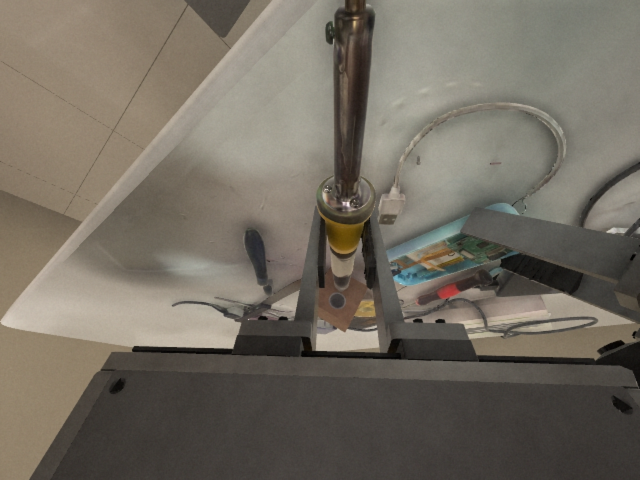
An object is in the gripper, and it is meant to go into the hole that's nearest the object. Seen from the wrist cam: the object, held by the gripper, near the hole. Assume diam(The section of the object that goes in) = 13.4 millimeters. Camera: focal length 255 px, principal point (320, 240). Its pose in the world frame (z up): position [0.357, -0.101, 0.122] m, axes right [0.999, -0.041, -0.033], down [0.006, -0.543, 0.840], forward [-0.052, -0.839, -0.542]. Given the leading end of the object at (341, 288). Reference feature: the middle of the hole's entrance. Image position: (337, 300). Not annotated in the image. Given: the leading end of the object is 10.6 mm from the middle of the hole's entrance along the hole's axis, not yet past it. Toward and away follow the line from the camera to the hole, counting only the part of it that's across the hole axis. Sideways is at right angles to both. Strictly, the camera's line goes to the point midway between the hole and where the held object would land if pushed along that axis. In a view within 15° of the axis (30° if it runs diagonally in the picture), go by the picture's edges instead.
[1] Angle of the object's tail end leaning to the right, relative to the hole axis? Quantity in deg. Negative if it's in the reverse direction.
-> -6

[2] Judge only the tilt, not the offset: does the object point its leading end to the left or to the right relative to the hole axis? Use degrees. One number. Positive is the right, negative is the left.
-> 6

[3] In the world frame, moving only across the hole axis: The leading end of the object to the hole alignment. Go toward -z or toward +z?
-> +z

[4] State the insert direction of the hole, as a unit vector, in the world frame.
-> [-0.10, -0.99, 0.00]

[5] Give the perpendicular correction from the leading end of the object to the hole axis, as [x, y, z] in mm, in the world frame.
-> [-2.5, 0.2, 8.2]

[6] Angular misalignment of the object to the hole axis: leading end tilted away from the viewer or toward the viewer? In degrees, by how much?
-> Away, 2°

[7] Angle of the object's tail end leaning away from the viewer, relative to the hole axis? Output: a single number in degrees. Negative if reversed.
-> -2

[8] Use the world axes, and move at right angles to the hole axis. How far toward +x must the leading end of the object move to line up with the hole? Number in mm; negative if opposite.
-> -2

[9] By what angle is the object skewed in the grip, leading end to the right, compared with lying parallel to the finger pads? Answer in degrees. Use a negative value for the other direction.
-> 0

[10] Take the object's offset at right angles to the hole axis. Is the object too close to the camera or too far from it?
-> Too far

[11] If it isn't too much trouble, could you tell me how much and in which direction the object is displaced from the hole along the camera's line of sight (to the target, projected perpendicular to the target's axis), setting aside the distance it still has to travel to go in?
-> 9 mm away from the camera

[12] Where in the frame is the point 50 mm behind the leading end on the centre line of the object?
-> (342, 265)

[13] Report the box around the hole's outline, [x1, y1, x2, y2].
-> [330, 293, 344, 307]

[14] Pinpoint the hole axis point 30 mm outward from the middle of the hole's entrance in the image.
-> (341, 289)

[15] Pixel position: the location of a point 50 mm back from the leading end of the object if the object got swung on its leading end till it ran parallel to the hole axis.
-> (349, 264)

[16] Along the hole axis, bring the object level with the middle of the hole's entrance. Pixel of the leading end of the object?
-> (339, 292)

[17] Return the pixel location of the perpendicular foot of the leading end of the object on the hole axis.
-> (338, 296)

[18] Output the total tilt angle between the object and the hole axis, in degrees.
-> 6°

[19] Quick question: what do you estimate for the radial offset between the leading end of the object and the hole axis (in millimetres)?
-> 9 mm
